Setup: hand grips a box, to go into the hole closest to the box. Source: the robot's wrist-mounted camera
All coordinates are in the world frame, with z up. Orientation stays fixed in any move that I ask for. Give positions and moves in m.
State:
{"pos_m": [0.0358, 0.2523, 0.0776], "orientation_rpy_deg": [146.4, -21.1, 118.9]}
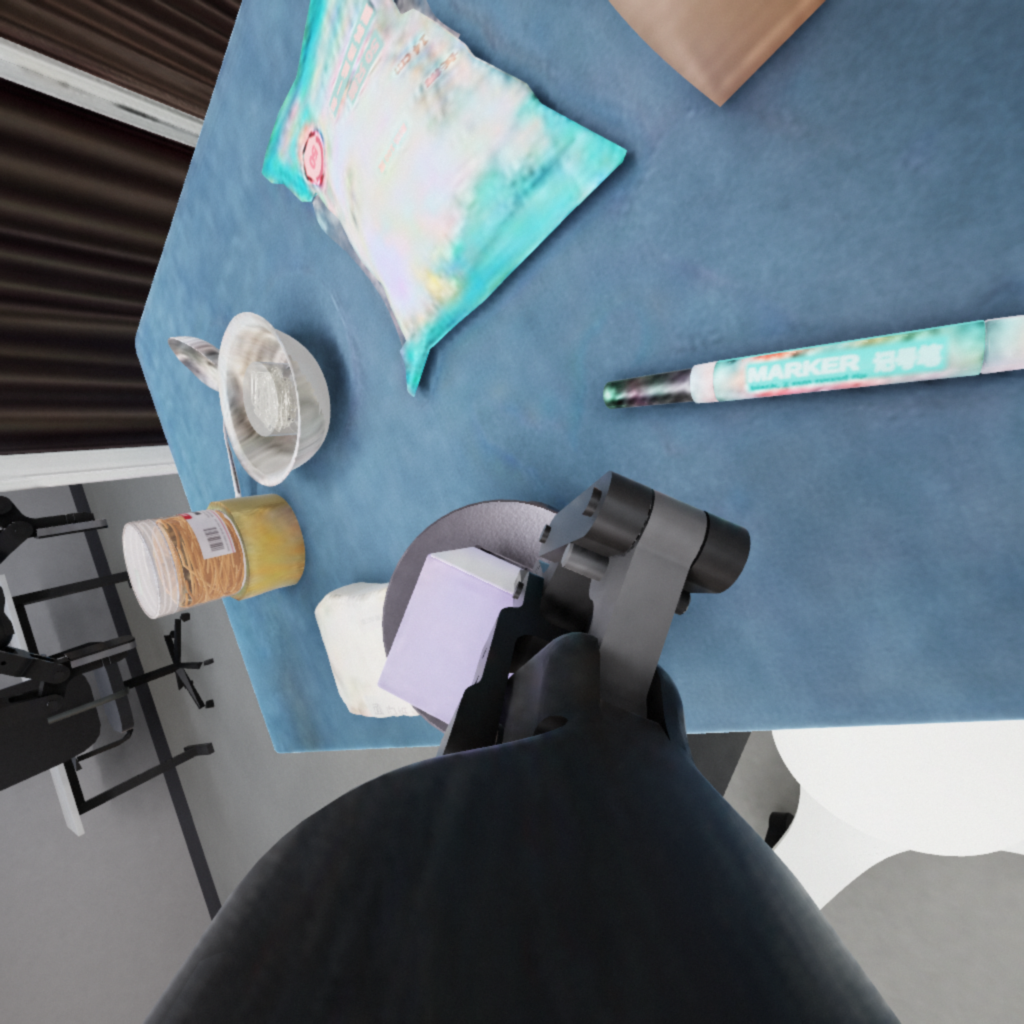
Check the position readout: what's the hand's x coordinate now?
0.0358 m
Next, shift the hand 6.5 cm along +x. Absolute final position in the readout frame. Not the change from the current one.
[0.1008, 0.2523, 0.0776]
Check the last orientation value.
[146.4, -21.1, 118.9]
